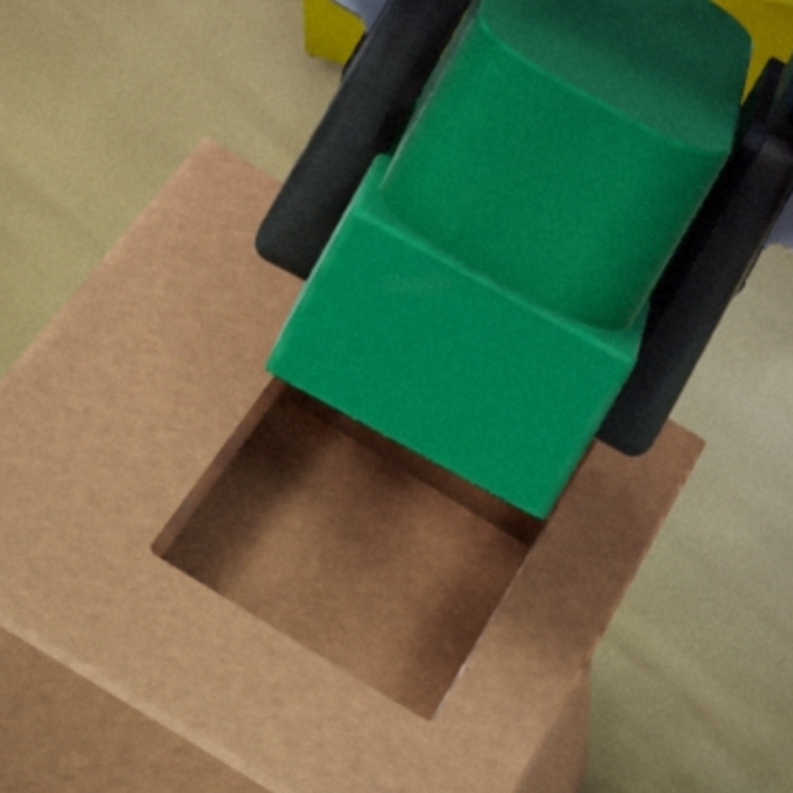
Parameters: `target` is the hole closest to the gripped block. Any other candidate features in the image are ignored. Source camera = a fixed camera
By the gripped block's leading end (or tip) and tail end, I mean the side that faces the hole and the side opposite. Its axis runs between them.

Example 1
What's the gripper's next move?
Tilt the gripped block's tail end 13° closer to the camera, pivoting on its leading end. Twist it 5° clockwise, as seen from its tail end. Move the gripped block 0.26 cm right and 0.23 cm farther from the camera. Then guide it straight in.
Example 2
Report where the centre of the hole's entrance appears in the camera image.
(385, 489)
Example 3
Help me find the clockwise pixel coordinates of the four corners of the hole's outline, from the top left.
(344, 279), (600, 435), (432, 724), (147, 550)
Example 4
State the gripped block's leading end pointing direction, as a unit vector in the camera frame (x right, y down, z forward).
[-0.47, 0.82, 0.32]
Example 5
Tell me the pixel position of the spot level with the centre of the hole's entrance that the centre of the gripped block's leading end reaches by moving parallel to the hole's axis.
(358, 487)
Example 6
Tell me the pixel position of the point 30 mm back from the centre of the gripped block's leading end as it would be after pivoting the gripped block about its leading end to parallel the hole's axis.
(570, 127)
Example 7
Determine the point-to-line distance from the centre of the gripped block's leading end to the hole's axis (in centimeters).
0.34 cm
